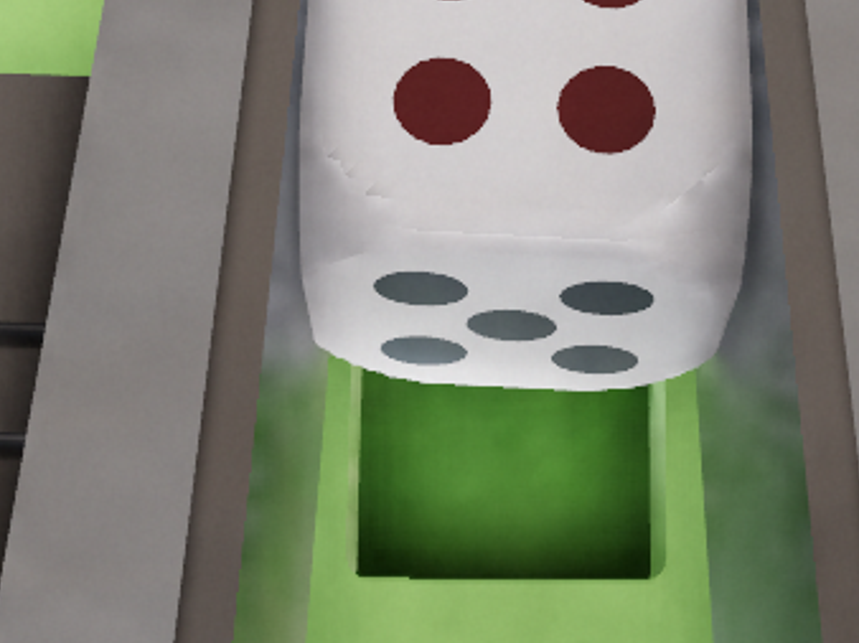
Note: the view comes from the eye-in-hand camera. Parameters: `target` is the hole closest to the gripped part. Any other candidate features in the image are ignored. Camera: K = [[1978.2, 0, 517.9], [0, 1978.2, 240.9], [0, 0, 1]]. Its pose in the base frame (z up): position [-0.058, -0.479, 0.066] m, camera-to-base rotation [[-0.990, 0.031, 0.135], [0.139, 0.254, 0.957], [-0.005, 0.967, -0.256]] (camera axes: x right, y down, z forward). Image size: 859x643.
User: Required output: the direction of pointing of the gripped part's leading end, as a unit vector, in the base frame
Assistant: [0.17, 0.98, 0.14]
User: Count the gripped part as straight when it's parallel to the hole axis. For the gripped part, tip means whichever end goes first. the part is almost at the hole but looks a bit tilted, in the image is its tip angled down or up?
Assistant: its tip is angled down.
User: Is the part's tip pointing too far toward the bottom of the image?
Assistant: Yes
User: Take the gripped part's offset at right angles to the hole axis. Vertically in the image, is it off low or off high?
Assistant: High
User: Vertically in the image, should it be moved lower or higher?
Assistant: Lower
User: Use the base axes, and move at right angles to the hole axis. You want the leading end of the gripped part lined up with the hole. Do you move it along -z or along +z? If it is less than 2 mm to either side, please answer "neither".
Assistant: +z
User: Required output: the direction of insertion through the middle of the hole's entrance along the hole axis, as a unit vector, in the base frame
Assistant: [0.16, 0.99, 0.00]
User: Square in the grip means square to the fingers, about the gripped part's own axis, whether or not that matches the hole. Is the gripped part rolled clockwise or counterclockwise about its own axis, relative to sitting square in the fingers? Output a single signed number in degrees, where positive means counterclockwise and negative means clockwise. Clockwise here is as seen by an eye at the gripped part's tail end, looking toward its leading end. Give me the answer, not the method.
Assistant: -2
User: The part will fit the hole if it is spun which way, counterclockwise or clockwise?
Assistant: counterclockwise
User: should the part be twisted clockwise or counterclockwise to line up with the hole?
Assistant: counterclockwise
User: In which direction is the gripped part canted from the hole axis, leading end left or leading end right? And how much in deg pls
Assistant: 0 degrees
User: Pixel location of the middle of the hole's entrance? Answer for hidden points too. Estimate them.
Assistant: (507, 426)
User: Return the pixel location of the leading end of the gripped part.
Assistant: (515, 218)
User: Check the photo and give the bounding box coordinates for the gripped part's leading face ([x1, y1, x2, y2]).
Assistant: [316, 52, 707, 398]
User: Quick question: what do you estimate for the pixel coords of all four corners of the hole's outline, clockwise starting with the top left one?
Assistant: (353, 276), (663, 280), (667, 580), (344, 578)
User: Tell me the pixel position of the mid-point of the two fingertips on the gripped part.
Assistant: (521, 229)
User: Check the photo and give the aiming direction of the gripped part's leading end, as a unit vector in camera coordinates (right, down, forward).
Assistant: [-0.03, 0.38, 0.92]
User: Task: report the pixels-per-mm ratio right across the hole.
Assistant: 18.3
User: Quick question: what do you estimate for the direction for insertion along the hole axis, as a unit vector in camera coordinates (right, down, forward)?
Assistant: [-0.02, 0.26, 0.97]
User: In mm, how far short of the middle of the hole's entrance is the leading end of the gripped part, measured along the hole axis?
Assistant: Can't tell exactly when looking along the axis: probably 19 to 31 mm. A look from the side would help.
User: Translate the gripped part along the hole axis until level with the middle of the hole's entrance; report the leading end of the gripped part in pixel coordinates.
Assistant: (506, 339)
